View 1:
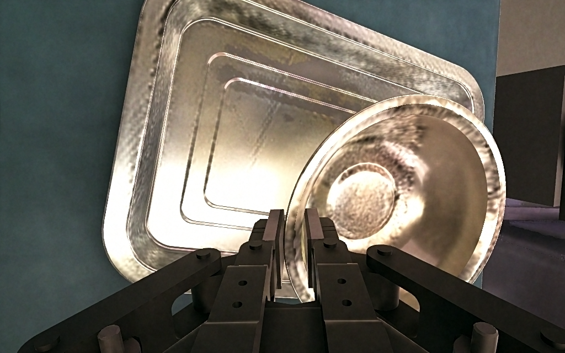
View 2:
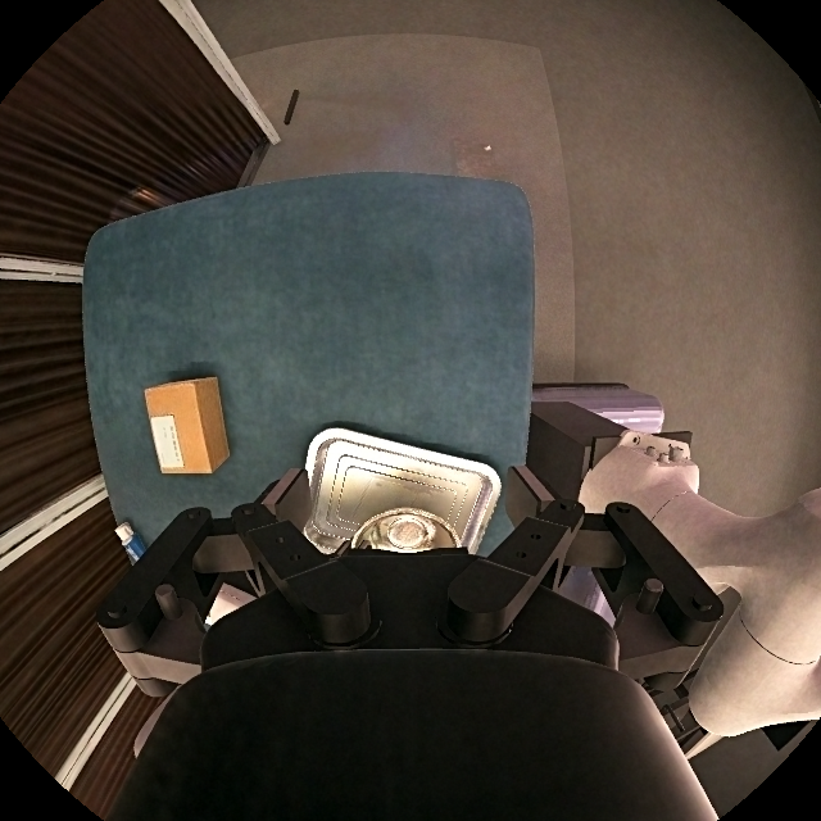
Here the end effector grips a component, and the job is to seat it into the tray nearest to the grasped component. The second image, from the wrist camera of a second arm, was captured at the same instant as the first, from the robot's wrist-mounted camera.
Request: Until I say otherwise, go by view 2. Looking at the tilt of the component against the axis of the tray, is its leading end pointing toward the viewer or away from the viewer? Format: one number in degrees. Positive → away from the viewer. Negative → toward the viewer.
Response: -5
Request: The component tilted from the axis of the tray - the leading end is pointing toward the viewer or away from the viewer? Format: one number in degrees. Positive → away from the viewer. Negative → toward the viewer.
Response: -5
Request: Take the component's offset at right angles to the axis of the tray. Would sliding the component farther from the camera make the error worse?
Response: Yes
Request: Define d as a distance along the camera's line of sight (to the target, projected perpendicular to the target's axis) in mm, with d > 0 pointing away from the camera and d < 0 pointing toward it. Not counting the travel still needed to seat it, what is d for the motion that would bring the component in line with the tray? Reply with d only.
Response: -22.8
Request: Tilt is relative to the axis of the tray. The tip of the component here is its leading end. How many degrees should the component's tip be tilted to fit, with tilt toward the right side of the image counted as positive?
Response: -3°
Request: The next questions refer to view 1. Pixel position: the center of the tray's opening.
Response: [330, 165]
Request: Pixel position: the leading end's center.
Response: [362, 201]
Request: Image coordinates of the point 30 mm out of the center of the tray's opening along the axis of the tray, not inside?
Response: [355, 170]
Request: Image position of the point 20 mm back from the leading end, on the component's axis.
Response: [380, 211]
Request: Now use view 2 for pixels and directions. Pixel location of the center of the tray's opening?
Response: [395, 512]
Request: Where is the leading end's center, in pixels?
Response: [407, 533]
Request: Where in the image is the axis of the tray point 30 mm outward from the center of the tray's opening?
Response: [395, 524]
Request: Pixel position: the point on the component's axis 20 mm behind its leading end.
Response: [406, 543]
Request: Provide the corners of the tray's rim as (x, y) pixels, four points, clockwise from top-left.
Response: [321, 432], [497, 476], [458, 574], [301, 540]
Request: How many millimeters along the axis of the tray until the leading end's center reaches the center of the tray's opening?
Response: 14.4 mm
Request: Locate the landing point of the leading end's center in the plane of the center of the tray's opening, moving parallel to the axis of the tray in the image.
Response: [406, 527]
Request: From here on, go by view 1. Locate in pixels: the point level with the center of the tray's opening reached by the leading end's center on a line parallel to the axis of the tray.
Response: [350, 197]
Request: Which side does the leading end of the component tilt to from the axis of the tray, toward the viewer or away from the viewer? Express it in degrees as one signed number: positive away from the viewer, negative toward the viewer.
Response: 1
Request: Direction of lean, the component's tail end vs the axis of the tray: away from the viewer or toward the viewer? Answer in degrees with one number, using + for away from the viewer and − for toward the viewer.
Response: -1
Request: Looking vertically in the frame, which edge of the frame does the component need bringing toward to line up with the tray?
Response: The top edge
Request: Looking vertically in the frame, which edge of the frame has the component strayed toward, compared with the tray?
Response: The bottom edge
